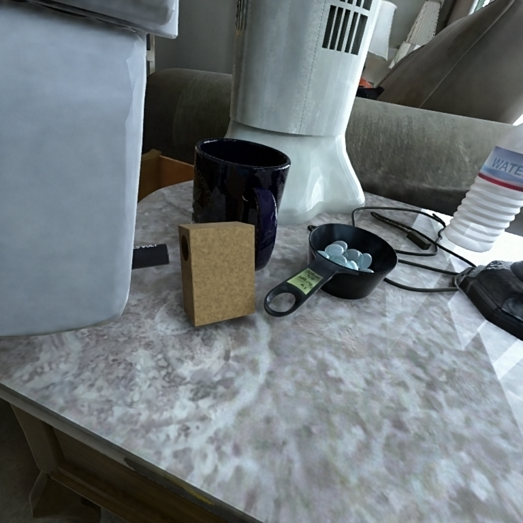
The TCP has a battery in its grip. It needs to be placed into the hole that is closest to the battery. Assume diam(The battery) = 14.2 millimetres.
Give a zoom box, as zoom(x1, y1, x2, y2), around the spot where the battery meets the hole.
zoom(90, 200, 190, 300)
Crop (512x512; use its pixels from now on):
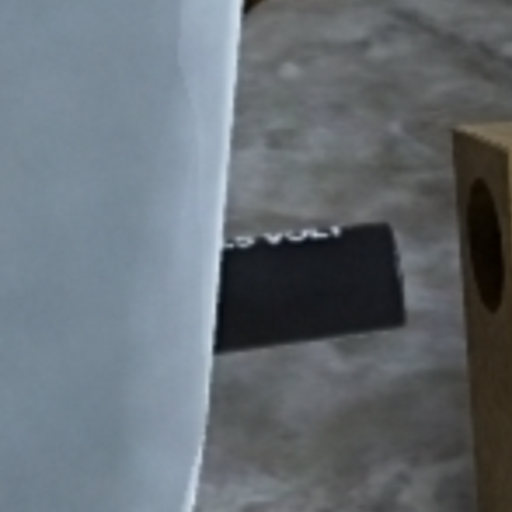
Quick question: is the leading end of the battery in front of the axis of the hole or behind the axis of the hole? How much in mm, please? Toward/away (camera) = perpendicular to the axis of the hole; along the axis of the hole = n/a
5 mm behind
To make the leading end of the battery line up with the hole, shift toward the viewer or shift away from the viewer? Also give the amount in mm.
5 mm toward
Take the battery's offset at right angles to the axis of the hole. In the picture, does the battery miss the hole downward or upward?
It misses downward in the picture.
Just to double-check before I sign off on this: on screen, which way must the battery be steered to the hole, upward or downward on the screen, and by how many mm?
Upward, 3 mm
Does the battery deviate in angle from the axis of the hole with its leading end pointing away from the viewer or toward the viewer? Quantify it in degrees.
7° toward
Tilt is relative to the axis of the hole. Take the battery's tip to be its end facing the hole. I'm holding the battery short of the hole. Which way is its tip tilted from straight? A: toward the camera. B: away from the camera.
A
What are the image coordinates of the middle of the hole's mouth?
(485, 245)
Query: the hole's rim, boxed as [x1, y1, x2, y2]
[467, 177, 503, 313]
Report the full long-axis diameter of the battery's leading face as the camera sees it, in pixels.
110
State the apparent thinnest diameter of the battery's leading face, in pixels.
7
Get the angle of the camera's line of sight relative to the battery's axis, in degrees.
87
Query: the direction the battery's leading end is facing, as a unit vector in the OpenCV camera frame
[0.92, -0.14, 0.36]
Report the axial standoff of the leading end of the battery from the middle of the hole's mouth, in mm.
10
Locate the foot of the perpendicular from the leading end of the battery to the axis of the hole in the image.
(405, 253)
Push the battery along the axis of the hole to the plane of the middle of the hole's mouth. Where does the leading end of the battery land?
(478, 266)
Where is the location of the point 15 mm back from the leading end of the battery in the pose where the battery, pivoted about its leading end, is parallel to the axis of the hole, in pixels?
(276, 287)
